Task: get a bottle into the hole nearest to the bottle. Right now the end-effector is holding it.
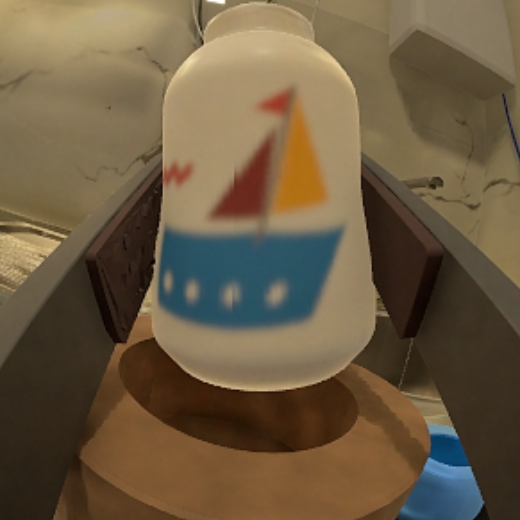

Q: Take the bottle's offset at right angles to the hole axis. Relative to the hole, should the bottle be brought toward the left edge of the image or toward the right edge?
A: It should be brought toward the left edge.
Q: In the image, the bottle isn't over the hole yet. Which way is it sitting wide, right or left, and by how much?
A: Right, 4.9 mm
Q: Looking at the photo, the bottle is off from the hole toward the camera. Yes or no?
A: No
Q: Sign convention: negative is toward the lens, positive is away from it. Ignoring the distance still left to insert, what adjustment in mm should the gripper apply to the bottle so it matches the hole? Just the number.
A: -6.2
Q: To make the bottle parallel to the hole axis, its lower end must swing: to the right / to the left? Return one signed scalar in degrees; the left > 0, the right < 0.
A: +14
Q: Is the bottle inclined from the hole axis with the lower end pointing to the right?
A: yes
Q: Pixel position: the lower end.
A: [265, 360]
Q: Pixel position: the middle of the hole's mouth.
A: [240, 379]
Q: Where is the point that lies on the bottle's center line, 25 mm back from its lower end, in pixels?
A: [263, 269]
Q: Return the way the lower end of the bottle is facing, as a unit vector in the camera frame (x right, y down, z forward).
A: [0.02, 0.99, -0.11]
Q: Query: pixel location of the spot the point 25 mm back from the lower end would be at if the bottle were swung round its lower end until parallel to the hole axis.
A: [286, 272]
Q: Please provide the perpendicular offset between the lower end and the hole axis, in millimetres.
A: 7.9
